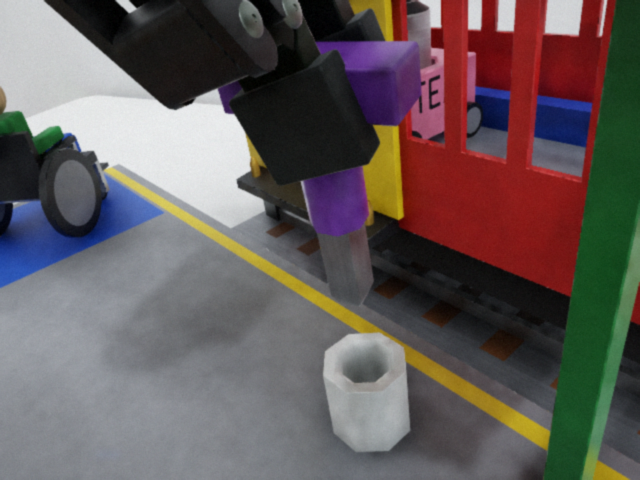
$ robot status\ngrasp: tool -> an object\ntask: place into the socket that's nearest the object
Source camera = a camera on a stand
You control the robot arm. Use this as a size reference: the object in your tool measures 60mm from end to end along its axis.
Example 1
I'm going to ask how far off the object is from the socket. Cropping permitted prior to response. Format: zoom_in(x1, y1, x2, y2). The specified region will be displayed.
zoom_in(180, 180, 480, 480)
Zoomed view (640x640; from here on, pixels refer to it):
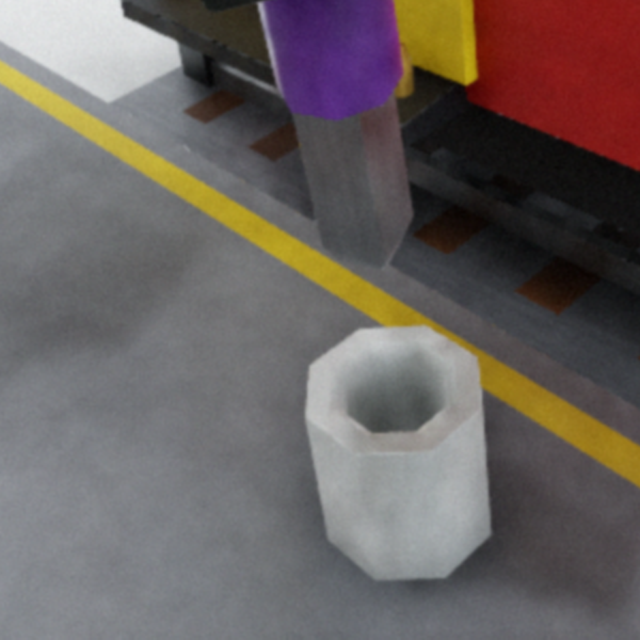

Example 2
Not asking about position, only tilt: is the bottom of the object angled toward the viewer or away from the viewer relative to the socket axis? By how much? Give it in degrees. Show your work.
If it were straight, the object would be seen about 52° from end-on
It's seen about 45° from end-on
Its back end leans 52 - 45 = 7° toward the viewer, so its bottom points away from the viewer
Answer: 7° away

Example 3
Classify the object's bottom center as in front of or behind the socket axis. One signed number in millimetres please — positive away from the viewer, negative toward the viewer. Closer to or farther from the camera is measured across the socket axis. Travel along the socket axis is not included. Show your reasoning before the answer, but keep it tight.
Bottom at (371, 249), socket at (392, 385)
Gap along the axis ≈ 24.0 mm
Pushed straight in, it lands at (390, 398)
Its miss has a component of 12.7 px toward the viewer
Scale that way ≈ 5.82 px/mm
Offset = 12.7 / 5.82 = 2.2 mm
Answer: -2.2

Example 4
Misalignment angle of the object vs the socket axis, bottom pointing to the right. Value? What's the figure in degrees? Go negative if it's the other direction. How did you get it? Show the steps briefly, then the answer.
Bottom at (371, 249)
30 mm back along its center line: (331, 33)
If it were straight, that would be at (341, 14)
The difference has a component of 12.2 px to the left
At about 10.13 px/mm, that's 12.2 / 10.13 = 1.2 mm
Its back end leans asin(1.2 / 30) = 2° that way, so its bottom points to the right
Answer: 2

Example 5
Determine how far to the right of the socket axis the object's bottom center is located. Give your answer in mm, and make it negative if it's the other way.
-0.5

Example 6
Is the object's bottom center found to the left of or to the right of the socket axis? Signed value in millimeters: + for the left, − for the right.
0.5
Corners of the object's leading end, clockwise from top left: (357, 222), (410, 235), (386, 276), (332, 263)
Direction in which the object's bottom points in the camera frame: [0.17, 0.77, 0.62]
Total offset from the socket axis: 2.2 mm
